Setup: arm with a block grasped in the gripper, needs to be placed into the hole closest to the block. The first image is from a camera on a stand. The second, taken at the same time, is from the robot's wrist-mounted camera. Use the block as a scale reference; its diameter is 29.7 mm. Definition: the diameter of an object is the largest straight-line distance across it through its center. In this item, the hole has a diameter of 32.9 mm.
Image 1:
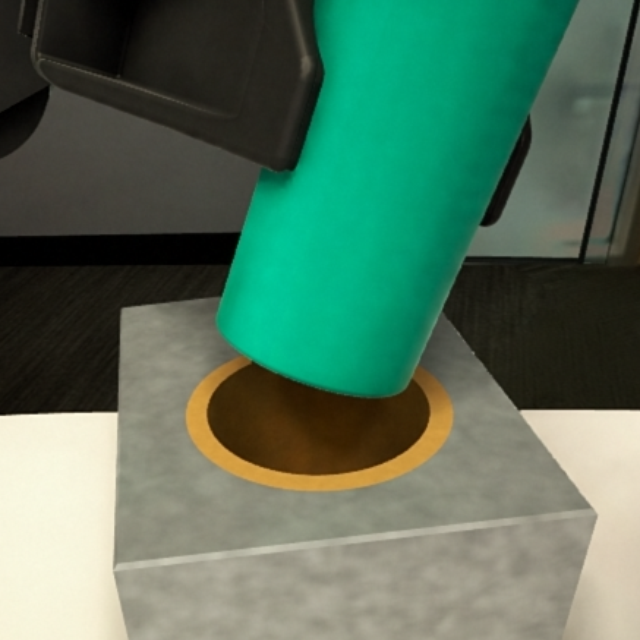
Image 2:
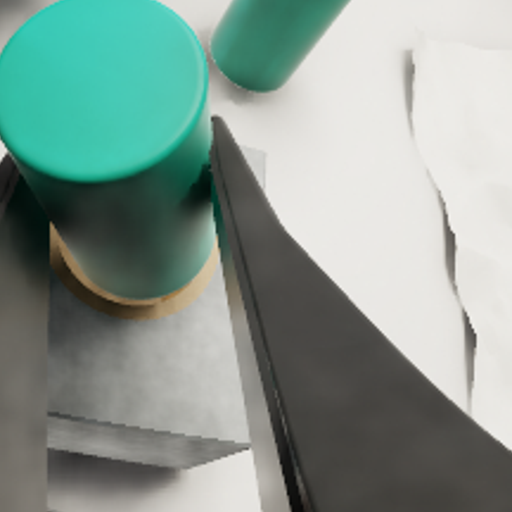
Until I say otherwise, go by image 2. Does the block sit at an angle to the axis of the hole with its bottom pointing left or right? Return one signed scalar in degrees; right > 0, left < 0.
22.4
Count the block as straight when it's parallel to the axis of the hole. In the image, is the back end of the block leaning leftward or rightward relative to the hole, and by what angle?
Leftward, 22.4°
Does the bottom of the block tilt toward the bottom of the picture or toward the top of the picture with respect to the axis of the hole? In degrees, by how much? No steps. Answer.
up, 4.7°
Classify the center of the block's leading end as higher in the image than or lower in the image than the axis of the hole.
lower
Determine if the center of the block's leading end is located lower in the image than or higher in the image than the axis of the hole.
lower
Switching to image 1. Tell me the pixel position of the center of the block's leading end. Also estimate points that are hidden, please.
[310, 352]
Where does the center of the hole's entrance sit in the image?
[315, 405]
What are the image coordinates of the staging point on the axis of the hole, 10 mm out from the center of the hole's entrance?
[315, 347]
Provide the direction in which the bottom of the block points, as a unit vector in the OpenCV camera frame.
[-0.27, 0.86, 0.43]
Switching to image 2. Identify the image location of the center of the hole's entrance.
[133, 231]
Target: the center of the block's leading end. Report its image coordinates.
[142, 229]
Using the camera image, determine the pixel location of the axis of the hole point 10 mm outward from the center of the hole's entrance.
[146, 212]
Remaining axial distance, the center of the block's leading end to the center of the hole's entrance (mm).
7.7 mm
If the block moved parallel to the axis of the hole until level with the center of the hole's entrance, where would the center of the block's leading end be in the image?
[132, 243]
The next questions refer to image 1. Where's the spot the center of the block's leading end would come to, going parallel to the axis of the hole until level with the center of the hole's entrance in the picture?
[310, 395]
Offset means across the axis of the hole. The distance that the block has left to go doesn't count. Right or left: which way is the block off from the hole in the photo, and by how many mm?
Left, 0.8 mm
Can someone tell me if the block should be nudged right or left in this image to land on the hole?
It should be nudged right.
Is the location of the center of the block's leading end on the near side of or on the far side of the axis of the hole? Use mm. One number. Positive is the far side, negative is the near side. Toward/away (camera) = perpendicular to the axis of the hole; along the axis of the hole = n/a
2.7
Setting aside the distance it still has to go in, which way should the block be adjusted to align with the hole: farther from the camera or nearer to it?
Nearer
